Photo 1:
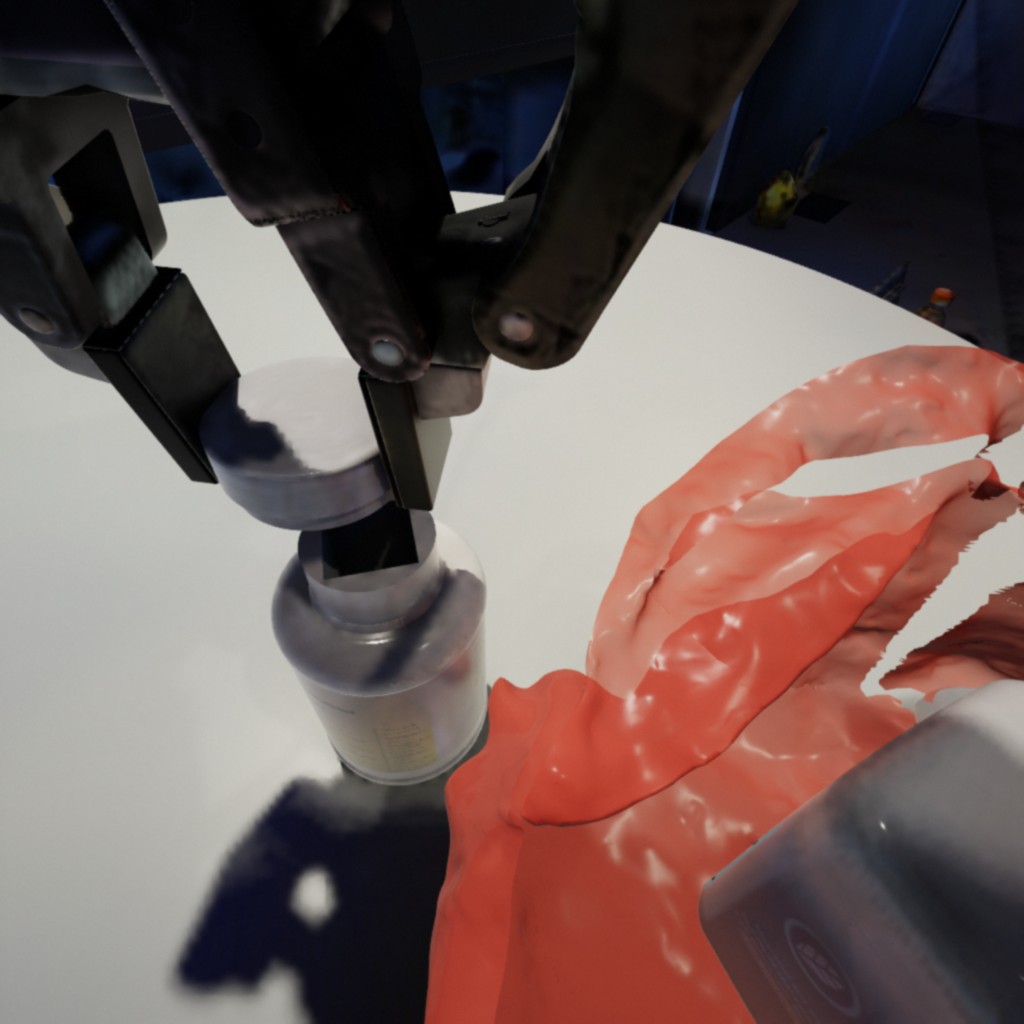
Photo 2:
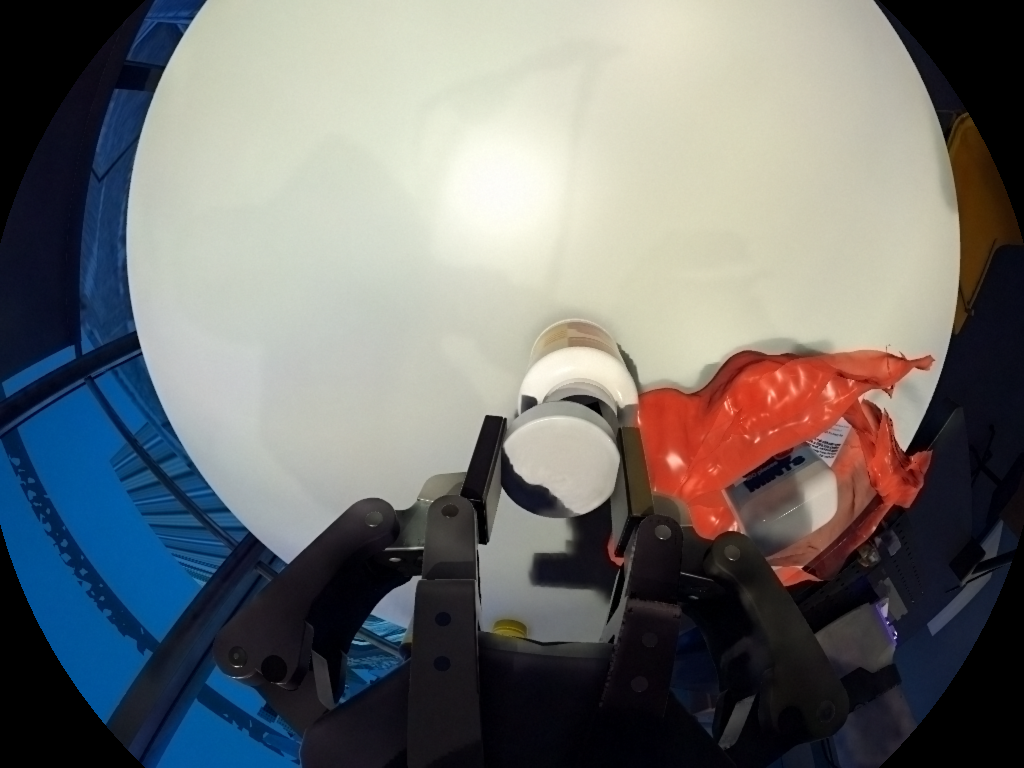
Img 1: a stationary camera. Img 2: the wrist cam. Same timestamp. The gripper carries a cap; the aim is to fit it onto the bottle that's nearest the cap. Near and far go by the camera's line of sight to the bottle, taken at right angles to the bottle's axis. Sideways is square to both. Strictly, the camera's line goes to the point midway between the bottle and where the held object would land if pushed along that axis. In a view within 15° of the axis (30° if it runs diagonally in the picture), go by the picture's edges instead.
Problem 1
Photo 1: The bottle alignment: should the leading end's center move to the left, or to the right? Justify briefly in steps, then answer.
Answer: Leading end at (323, 468), bottle at (367, 536)
Gap along the axis ≈ 17.9 mm
Pushed straight on, it lands at (339, 523)
Its miss has a component of 24.0 px to the left
Scale that way ≈ 4.38 px/mm
Offset = 24.0 / 4.38 = 5.5 mm
Answer: Right
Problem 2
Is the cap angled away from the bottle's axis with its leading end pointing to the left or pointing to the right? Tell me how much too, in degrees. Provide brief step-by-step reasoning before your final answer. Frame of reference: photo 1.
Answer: Leading end at (323, 468)
10 mm back along its center line: (313, 431)
If it were straight, that would be at (312, 431)
The difference has a component of 0.8 px to the right
At about 5.15 px/mm, that's 0.8 / 5.15 = 0.2 mm
Its back end leans asin(0.2 / 10) = 1° that way, so its leading end points to the left
Answer: Left, 1°
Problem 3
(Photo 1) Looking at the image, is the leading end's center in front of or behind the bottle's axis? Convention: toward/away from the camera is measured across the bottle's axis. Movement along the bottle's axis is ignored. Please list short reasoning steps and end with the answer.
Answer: Photo 1: leading end at (323, 468), bottle at (367, 536)
Photo 2: leading end at (559, 447), bottle at (579, 431)
Let g be the gap along the axis, d the offset away from photo 1's camera, and s the offset to the right in photo 1
s ≈ -5.5 mm
In photo 1 it looks 16.5 mm out along the axis: 0.67 g + 0.74 d + 0.02 s = 16.5
In photo 2 it looks 5.3 mm out along the axis: 0.49 g - 0.82 d - 0.31 s = 5.3
Solving: g = 17.9 mm, d = 6.3 mm
Answer: Behind
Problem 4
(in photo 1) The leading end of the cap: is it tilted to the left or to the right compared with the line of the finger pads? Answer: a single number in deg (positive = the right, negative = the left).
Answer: -1
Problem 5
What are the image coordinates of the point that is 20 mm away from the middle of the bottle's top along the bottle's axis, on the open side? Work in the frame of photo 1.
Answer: (352, 474)
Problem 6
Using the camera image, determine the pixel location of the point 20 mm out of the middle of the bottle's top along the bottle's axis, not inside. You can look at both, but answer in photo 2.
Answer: (581, 458)
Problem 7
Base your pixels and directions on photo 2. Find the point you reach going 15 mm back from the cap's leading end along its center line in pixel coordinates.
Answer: (559, 471)
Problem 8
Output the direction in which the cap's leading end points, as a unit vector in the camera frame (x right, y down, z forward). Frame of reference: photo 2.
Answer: [0.13, -0.36, 0.92]
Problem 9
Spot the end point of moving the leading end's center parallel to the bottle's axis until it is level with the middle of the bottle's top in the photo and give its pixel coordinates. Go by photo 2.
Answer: (560, 423)
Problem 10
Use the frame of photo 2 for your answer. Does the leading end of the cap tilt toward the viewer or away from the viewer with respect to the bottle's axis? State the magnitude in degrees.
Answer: Away, 1°
